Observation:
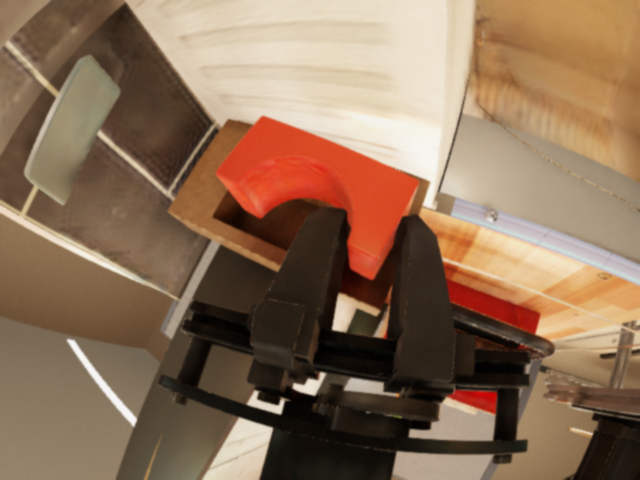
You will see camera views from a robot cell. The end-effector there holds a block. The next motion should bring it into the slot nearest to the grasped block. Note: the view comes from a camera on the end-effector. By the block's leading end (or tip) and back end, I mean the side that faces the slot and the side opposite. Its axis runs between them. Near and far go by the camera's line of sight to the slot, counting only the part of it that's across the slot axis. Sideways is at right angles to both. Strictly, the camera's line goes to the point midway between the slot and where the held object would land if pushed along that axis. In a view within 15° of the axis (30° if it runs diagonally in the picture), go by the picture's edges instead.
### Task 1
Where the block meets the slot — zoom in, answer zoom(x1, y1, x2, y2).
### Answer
zoom(130, 80, 510, 460)
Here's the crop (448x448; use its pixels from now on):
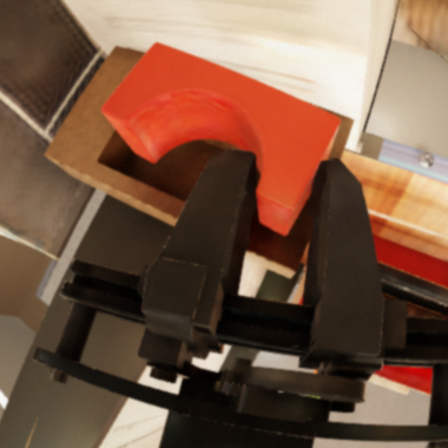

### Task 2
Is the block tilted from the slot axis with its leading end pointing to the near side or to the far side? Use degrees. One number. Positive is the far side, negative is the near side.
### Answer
0

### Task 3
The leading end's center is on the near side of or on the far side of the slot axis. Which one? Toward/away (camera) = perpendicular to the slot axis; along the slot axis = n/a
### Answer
near side

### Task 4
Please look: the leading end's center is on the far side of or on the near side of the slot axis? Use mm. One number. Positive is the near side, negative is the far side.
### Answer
+7.1

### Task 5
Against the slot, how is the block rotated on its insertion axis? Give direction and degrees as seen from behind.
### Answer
Clockwise 6°

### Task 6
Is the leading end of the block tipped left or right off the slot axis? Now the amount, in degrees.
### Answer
0°

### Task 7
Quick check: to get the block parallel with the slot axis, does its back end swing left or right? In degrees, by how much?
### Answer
0°
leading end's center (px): (226, 157)
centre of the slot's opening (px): (184, 156)
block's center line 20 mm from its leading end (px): (218, 128)
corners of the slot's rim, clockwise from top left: (134, 98), (283, 152), (248, 229), (96, 161)
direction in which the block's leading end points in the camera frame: [0.12, 0.33, 0.94]
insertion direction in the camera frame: [0.12, 0.32, 0.94]
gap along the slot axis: 1.4 mm
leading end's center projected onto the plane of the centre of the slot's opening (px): (226, 159)
